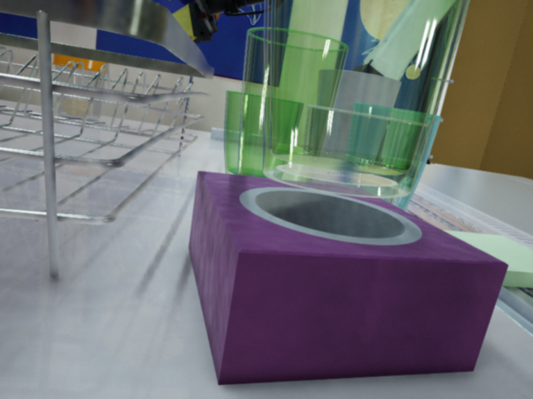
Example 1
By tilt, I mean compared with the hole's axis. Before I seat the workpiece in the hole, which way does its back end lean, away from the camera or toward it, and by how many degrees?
Away from the camera, by 1.9 degrees.
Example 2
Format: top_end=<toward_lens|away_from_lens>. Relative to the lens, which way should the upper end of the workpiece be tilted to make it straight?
top_end=toward_lens
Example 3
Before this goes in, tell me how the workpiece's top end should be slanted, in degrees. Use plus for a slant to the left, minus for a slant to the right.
-2.8°
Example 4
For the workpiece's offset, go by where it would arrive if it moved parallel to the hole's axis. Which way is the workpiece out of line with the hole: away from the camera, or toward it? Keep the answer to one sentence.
It is out of line toward the camera.
